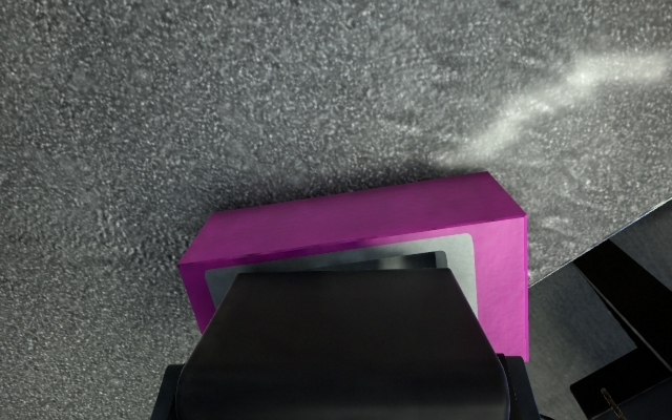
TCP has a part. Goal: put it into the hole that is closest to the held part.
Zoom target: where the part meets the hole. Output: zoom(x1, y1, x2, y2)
zoom(110, 60, 470, 420)
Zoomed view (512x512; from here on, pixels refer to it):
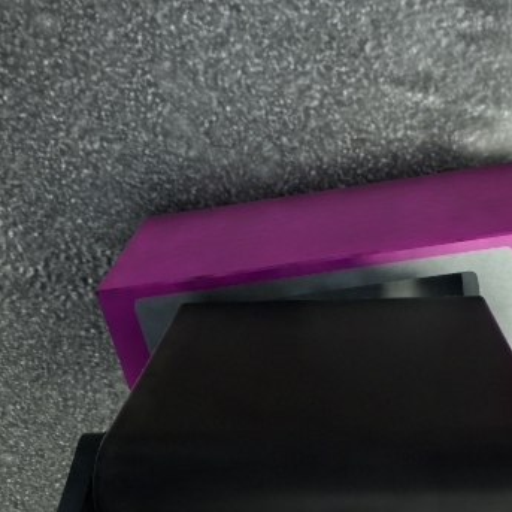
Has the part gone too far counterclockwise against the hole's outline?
No
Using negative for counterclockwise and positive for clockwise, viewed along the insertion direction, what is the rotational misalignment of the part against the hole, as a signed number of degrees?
+7°
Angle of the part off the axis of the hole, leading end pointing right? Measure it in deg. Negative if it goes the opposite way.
1
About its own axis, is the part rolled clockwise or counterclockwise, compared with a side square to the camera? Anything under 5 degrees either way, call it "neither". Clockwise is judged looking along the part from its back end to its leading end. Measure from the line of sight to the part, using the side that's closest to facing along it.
neither
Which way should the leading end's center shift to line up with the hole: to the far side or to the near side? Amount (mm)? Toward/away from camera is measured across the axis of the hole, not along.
0.8 mm to the near side
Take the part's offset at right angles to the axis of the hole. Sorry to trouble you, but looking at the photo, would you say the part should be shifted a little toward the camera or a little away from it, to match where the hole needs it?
toward
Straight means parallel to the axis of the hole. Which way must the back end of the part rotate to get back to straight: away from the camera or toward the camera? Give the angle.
Away from the camera, 7°
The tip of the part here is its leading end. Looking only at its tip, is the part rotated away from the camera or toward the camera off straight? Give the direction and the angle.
Away from the camera, 7°
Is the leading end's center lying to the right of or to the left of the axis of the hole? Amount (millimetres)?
0.3 mm left
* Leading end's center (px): [334, 375]
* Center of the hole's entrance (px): [336, 363]
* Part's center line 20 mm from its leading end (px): [333, 423]
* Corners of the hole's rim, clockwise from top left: [172, 312], [477, 269], [490, 411], [212, 444]
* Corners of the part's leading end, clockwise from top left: [179, 301], [486, 294], [481, 444], [195, 449]
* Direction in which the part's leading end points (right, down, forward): [0.03, -0.27, 0.96]
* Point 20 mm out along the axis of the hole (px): [335, 418]
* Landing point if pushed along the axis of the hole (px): [334, 365]
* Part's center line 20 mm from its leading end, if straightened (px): [334, 433]
